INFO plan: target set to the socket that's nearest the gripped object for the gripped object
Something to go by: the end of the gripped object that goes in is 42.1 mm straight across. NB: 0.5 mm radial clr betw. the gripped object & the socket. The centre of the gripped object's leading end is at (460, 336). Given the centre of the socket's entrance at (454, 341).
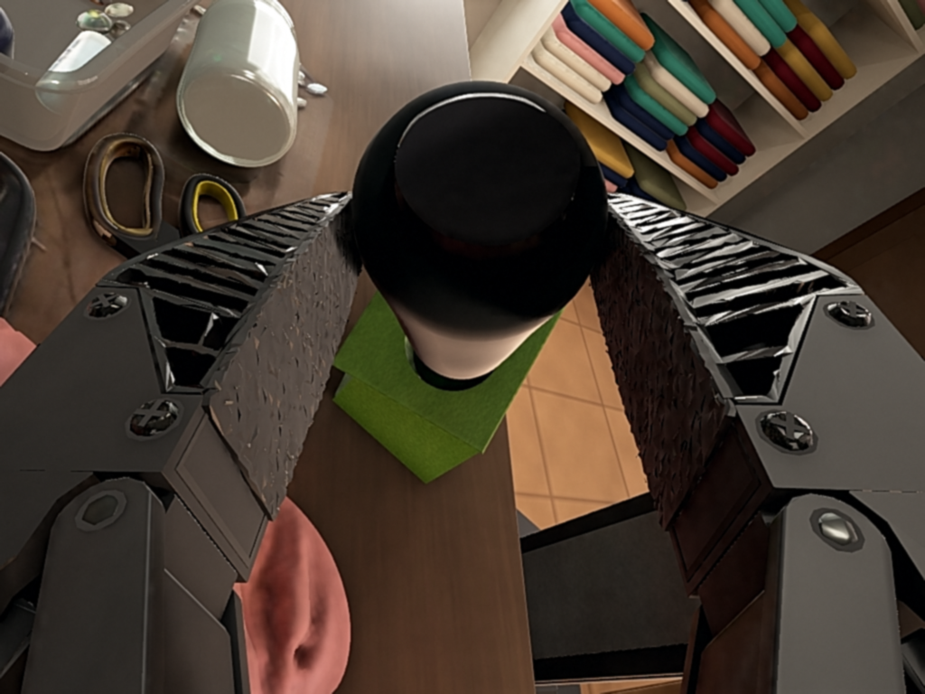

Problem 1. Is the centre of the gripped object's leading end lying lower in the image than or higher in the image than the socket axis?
Higher
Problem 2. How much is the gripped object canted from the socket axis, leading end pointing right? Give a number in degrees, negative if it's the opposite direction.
-3
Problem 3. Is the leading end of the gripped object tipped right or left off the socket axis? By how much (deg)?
Left, 3°
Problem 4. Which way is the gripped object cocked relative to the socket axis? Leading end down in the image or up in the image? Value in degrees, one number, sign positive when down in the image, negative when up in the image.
1
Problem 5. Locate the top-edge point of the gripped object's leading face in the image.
(460, 294)
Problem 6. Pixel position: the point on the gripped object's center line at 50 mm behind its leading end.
(465, 303)
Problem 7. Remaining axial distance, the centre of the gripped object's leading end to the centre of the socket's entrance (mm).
Can't tell exactly from nearly end-on: probably 0 to 12 mm. A look from the side would help.
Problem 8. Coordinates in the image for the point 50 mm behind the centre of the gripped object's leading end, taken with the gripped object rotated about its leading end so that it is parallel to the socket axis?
(456, 305)
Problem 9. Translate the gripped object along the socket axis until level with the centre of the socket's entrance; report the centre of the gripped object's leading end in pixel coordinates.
(460, 339)
